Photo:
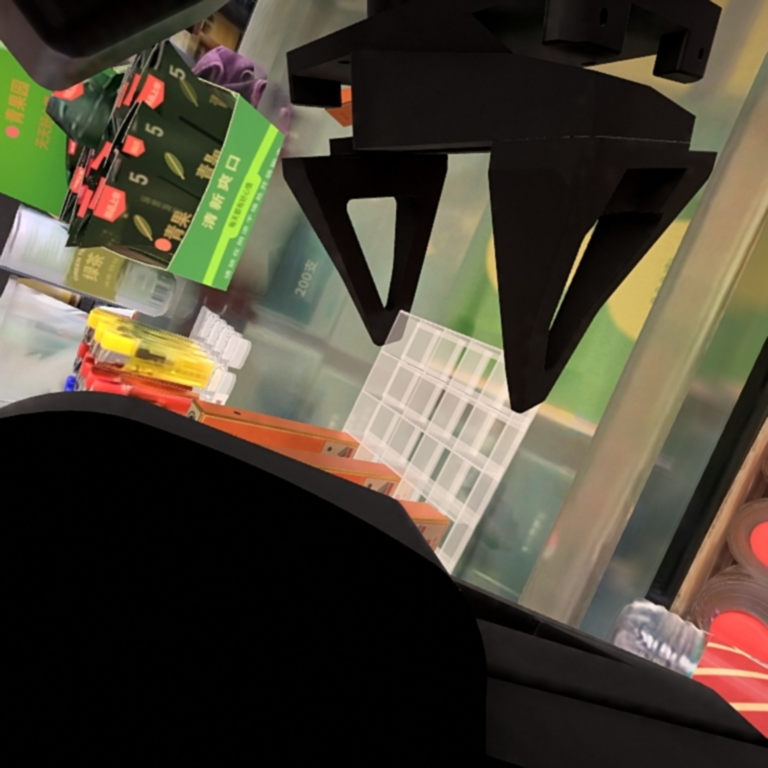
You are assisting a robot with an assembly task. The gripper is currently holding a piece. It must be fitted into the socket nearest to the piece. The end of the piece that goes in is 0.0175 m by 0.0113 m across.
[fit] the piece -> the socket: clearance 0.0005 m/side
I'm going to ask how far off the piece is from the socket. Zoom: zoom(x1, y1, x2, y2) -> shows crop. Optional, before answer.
zoom(370, 470, 500, 600)
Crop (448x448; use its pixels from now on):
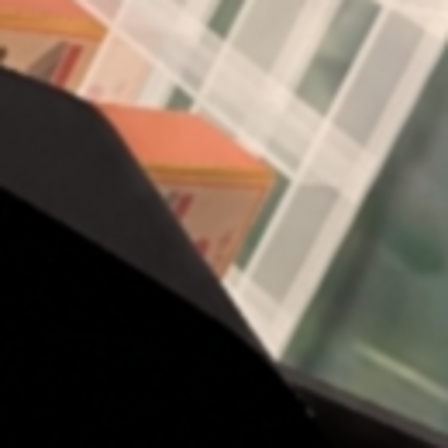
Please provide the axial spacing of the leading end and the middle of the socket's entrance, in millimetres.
1.0 mm
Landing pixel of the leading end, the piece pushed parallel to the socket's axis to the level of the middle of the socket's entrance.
(205, 218)
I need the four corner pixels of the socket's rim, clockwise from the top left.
(199, 104), (290, 181), (205, 343), (120, 258)
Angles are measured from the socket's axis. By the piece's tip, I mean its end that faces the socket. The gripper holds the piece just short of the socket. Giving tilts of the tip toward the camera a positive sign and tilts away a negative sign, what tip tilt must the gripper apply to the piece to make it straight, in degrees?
+4°
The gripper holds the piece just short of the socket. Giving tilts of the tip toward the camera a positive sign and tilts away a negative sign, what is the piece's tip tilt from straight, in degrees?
-4°
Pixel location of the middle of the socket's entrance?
(202, 220)
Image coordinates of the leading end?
(199, 218)
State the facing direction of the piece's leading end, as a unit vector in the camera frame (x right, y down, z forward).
[0.61, 0.27, 0.74]
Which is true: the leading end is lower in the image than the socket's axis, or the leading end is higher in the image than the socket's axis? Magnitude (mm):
higher, 0.3 mm
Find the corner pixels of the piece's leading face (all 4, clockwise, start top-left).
(198, 110), (281, 174), (200, 331), (121, 260)
